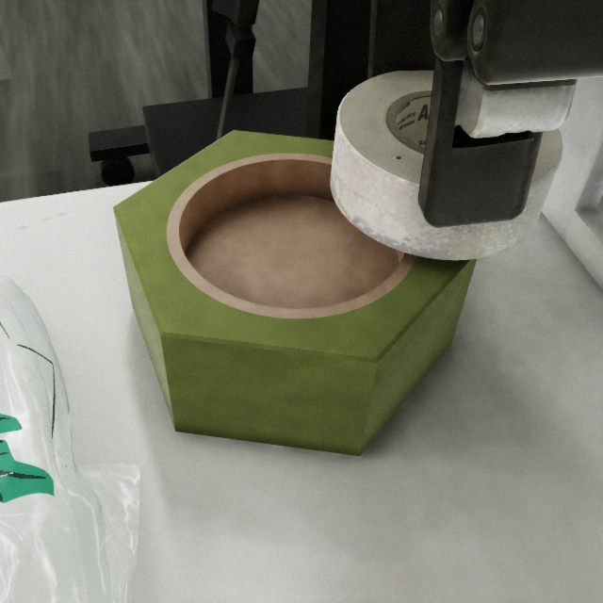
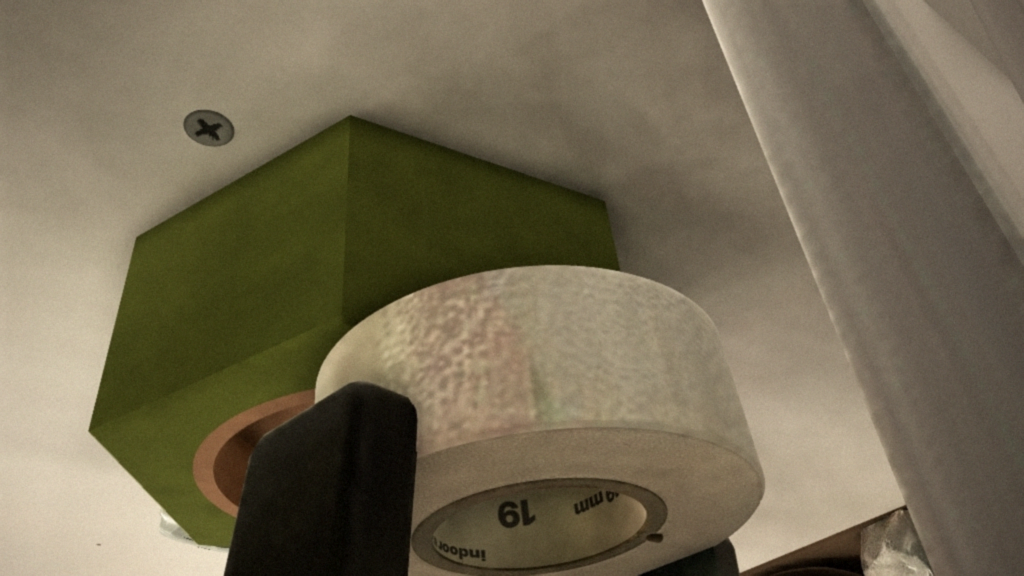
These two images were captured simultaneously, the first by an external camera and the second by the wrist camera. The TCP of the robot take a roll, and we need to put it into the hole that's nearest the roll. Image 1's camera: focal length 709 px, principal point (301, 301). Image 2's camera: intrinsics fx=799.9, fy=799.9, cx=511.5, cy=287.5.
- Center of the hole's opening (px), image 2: (392, 476)
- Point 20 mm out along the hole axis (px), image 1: (296, 159)
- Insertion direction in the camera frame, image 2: [-0.09, -0.80, 0.60]
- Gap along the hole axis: 3 mm
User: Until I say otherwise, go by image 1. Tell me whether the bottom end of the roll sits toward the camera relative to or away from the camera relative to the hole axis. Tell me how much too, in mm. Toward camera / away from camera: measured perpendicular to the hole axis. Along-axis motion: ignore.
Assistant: 17 mm away
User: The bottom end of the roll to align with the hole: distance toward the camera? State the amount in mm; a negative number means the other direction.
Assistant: 17
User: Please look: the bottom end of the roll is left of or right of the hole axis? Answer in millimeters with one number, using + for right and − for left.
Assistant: 34
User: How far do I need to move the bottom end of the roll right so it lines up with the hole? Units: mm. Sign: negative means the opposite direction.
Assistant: -34
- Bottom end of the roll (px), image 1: (433, 190)
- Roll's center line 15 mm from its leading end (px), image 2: (535, 494)
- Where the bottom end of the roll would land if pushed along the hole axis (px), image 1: (431, 200)
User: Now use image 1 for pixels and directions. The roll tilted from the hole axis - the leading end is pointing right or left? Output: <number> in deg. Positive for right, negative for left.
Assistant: -1.0
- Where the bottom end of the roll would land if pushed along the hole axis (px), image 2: (519, 368)
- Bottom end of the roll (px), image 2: (521, 390)
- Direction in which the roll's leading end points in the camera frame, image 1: [-0.06, 0.69, 0.72]
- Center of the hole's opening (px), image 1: (293, 225)
